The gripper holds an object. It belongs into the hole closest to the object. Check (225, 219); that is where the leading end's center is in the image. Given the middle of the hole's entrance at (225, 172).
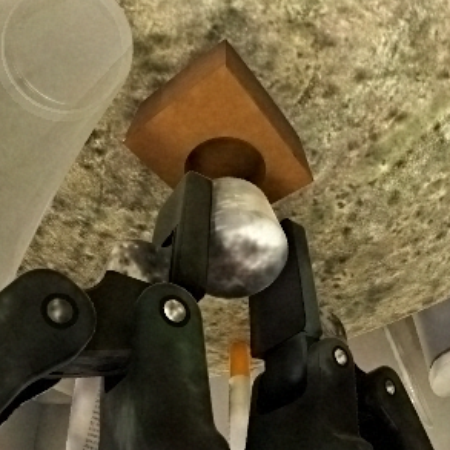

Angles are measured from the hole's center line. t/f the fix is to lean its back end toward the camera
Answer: false

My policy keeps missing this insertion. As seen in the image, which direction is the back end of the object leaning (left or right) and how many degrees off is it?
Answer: Right, 8 degrees

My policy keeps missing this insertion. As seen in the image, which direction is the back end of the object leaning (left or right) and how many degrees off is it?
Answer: Right, 8 degrees

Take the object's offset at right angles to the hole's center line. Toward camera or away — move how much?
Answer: 3.9 mm away from the camera.

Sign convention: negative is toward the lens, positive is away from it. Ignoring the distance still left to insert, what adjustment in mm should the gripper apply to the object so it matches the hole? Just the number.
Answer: 3.9

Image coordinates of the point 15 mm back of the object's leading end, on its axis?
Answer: (233, 247)

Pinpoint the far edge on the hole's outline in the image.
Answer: (225, 202)

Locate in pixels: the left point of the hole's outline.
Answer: (184, 172)

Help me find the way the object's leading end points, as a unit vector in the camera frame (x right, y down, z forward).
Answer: [-0.14, -0.50, 0.85]

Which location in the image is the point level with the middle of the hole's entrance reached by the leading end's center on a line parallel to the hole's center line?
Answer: (225, 163)

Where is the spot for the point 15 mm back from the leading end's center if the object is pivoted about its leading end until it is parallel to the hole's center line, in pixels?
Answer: (225, 256)
